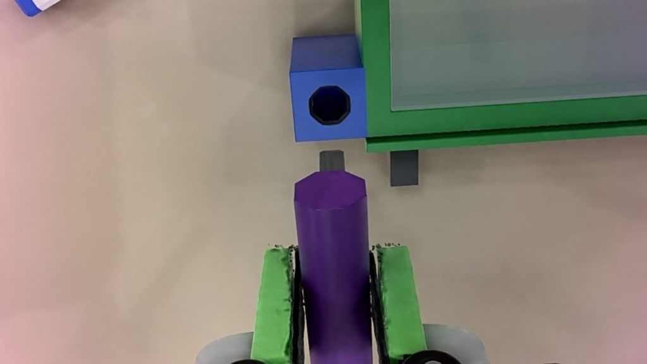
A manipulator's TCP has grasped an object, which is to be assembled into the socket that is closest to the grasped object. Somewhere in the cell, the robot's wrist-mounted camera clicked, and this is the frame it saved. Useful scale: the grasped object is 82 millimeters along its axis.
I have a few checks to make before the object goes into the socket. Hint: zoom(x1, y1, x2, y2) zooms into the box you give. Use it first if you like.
zoom(210, 60, 390, 240)
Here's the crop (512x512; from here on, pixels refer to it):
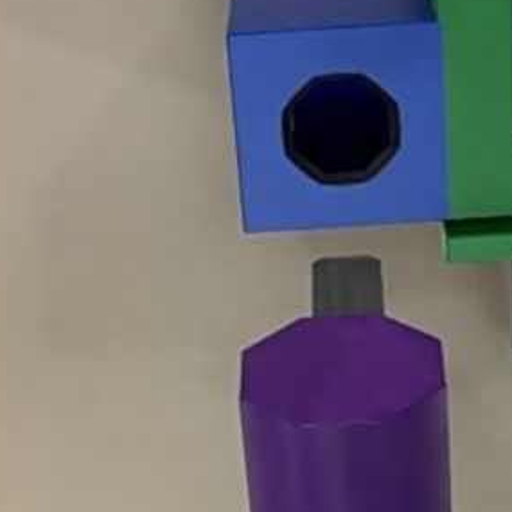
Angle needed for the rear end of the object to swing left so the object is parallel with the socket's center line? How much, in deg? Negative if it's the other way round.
-0.5
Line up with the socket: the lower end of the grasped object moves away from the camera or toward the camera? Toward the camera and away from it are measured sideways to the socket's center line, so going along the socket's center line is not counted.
Toward
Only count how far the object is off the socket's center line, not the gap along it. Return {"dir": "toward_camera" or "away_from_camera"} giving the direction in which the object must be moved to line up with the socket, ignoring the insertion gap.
{"dir": "toward_camera"}
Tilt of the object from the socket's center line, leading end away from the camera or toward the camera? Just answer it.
Toward
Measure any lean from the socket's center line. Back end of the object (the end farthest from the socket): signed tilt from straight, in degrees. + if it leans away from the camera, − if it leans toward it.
4.1°
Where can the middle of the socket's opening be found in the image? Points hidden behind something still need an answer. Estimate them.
[341, 130]
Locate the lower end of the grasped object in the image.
[346, 278]
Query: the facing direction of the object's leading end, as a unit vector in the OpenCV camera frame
[-0.01, -0.52, 0.86]
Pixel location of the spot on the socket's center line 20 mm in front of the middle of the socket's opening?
[344, 187]
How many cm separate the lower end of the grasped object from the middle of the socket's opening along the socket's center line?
3.49 cm
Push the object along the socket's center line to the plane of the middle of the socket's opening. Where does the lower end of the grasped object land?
[340, 167]
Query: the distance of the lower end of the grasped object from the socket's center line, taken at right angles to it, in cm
0.53
